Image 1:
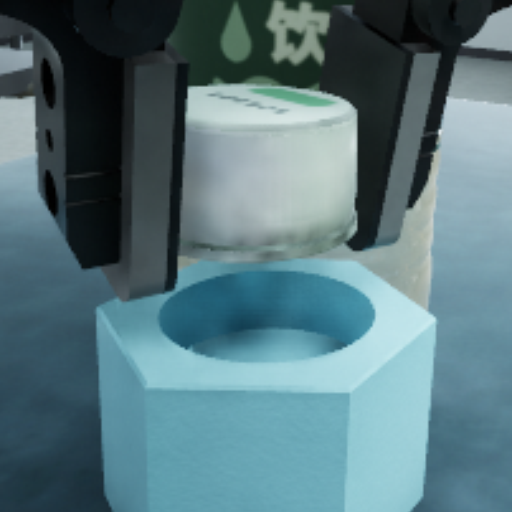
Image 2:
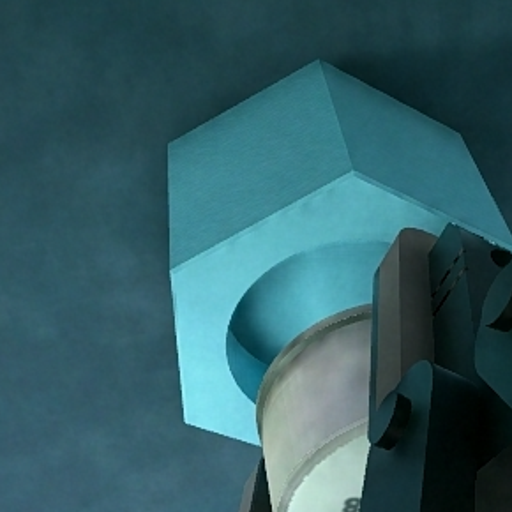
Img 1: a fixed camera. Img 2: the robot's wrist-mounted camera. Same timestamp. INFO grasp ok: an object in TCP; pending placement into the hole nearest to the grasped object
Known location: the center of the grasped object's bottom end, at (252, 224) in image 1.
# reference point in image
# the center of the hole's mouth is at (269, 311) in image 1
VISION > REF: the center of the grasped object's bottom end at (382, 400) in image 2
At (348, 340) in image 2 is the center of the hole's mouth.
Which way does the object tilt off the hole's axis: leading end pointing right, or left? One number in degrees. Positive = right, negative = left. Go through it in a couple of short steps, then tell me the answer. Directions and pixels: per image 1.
Leading end at (252, 224)
20 mm back along its center line: (252, 103)
If it were straight, that would be at (253, 103)
The difference has a component of 1.1 px left
At about 6.62 px/mm, that's 1.1 / 6.62 = 0.2 mm
Its rear end leans asin(0.2 / 20) = 1° that way, so its leading end points right
So: 1
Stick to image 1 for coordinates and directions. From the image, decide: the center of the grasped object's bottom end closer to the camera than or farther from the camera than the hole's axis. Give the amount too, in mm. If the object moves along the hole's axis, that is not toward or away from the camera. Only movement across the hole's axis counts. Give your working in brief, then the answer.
Image 1: leading end at (252, 224), hole at (269, 311)
Image 2: leading end at (382, 400), hole at (348, 340)
Let g be the gap along the axis, d the offset away from image 1's camera, and s the offset to the right in image 1
s ≈ -3.0 mm
In image 1 it looks 13.9 mm out along the axis: 0.9 g + 0.43 d + 0.01 s = 13.9
In image 2 it looks 2.6 mm across the axis (right is positive): 0.42 d - 0.91 s = 2.6
Solving: g = 15.6 mm, d = -0.3 mm
So: 0.3 mm closer
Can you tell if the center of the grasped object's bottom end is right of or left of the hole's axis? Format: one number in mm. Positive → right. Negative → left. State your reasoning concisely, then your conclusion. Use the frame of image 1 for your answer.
Leading end at (252, 224), hole at (269, 311)
Gap along the axis ≈ 15.6 mm
Pushed straight in, it lands at (251, 312)
Its miss has a component of 18.6 px left
Scale that way ≈ 6.1 px/mm
Offset = 18.6 / 6.1 = 3.0 mm
So: -3.0
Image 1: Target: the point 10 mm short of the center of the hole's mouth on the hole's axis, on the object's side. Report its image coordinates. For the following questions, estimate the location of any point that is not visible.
(270, 255)
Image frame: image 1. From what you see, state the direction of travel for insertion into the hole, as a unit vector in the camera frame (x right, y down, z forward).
[-0.08, 0.96, 0.28]
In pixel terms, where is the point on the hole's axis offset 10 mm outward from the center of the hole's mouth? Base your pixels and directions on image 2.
(358, 385)
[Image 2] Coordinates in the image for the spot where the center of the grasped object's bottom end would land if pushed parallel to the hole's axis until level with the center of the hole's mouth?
(363, 328)
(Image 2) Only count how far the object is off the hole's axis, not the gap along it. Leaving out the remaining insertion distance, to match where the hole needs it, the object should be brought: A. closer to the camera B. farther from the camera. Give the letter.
B
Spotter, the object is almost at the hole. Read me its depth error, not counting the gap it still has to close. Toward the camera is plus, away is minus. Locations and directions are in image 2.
+1.7 mm
